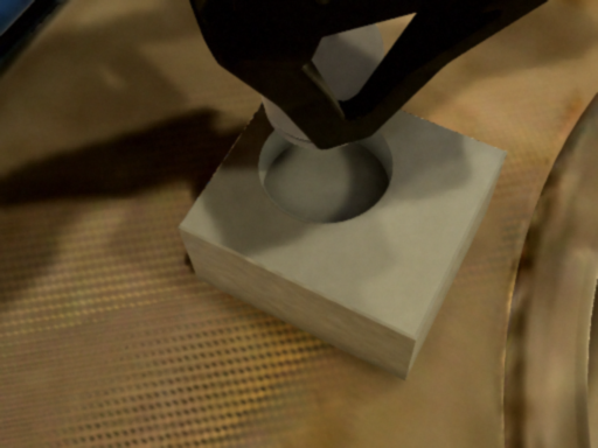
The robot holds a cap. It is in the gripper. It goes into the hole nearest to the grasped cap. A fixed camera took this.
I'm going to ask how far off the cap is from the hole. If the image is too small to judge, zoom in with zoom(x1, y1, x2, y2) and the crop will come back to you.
zoom(160, 0, 460, 300)
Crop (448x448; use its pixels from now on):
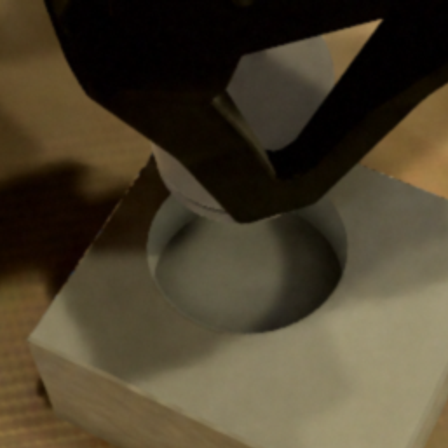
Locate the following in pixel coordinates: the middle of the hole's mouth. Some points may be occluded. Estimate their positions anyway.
x=246, y=245
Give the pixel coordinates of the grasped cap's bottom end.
x=243, y=146
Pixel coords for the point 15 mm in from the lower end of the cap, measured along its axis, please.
x=237, y=96
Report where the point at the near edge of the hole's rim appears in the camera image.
x=249, y=334
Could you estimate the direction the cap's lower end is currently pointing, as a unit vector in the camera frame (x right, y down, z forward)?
[0.09, 0.40, 0.91]
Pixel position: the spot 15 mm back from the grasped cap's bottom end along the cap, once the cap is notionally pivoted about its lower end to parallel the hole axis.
x=242, y=90
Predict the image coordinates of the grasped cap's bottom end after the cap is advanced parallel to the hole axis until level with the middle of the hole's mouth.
x=244, y=182
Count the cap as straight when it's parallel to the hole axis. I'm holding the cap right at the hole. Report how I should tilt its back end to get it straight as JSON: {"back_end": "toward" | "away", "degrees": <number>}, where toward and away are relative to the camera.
{"back_end": "away", "degrees": 4.2}
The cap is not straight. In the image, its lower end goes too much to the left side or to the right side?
right
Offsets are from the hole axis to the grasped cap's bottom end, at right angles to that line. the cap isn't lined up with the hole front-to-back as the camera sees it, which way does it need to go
forward, toward the camera
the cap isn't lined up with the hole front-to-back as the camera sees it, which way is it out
back, away from the camera
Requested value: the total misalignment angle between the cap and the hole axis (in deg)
5.0 degrees
